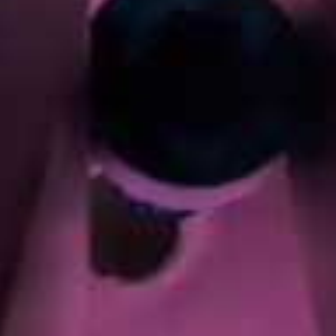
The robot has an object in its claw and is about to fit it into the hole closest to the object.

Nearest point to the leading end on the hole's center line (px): (129, 218)
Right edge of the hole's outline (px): (188, 220)
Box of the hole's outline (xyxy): [67, 159, 188, 281]
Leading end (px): (164, 161)
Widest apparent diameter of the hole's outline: 123 px
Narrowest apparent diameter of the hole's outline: 118 px

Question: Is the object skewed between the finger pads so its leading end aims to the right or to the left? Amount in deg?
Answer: Right, 1.0°

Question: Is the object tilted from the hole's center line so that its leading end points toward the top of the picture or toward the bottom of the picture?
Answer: Down

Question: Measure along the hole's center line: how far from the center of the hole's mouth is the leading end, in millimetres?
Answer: Unclear from nearly end-on: roughly 3 to 18 mm. A look from the side would settle it.
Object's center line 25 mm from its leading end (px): (189, 84)

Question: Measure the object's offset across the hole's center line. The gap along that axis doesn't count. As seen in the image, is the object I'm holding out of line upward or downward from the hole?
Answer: upward
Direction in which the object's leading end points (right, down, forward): [0.05, 0.34, 0.94]
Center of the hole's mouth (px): (127, 220)
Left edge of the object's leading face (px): (105, 161)
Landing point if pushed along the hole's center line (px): (160, 167)
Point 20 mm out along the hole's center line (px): (132, 216)
